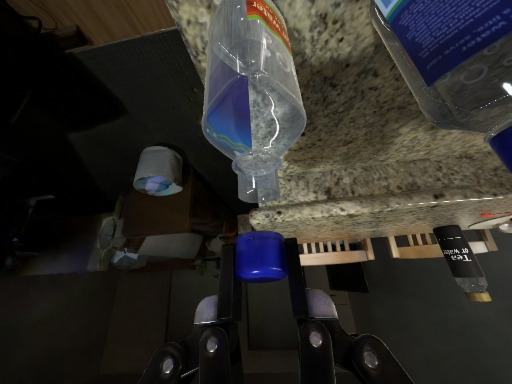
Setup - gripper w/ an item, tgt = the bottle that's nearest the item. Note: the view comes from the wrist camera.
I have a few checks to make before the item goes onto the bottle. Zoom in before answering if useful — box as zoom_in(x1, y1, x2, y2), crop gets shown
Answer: zoom_in(200, 170, 330, 300)
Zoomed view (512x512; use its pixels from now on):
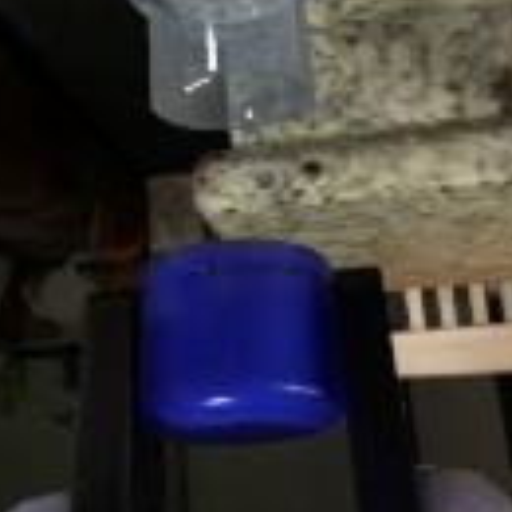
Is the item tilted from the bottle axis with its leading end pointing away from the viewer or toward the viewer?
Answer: Away
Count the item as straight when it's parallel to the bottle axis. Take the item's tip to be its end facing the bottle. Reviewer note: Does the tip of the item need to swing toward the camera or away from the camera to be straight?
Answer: The tip needs to swing 12° toward the camera.
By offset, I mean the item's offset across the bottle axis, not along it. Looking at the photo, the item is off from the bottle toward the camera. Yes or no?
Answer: No
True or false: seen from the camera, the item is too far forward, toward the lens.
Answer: False
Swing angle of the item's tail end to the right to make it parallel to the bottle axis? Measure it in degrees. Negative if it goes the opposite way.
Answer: 1
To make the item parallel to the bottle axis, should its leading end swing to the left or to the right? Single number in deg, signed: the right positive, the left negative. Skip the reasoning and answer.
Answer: -1
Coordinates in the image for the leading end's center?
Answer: (235, 276)
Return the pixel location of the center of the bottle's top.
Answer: (233, 102)
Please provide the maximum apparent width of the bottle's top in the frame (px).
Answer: 165
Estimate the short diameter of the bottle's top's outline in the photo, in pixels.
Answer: 61
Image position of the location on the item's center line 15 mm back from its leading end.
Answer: (241, 376)
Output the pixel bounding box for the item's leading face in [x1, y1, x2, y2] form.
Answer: [138, 236, 332, 308]
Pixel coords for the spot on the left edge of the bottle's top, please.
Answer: (150, 108)
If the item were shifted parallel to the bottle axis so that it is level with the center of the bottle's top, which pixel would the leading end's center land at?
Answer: (225, 133)
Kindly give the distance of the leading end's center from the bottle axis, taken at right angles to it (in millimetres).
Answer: 14
